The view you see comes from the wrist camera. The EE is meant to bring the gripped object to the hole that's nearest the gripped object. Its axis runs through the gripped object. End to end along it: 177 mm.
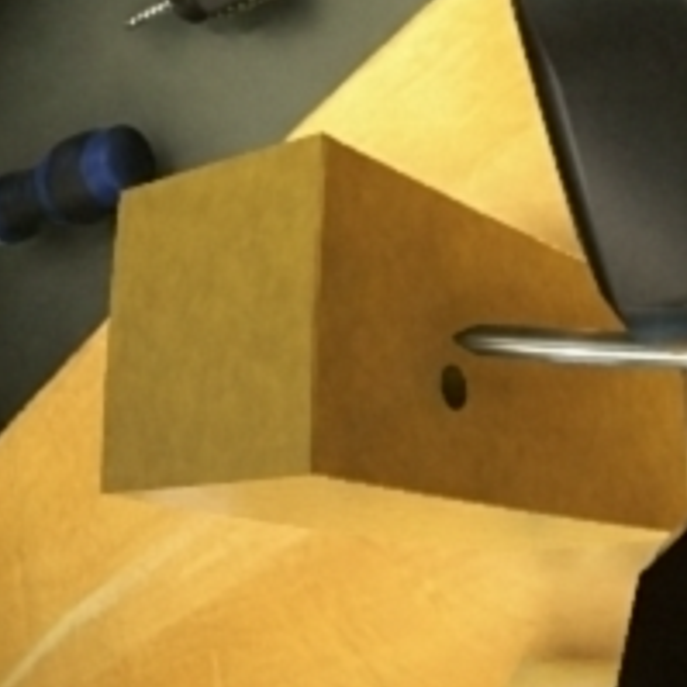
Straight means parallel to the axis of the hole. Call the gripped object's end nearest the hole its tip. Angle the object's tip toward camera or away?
toward
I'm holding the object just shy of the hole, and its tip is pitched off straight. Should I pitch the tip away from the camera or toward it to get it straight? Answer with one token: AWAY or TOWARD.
TOWARD
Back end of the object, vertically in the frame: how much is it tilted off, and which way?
9°, down
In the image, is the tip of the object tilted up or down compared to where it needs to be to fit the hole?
up
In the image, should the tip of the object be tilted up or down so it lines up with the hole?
down
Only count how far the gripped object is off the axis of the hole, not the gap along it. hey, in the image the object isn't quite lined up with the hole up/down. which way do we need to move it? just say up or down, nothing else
down
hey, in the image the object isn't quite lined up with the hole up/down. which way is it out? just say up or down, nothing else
up
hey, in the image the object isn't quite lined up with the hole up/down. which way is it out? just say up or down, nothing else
up
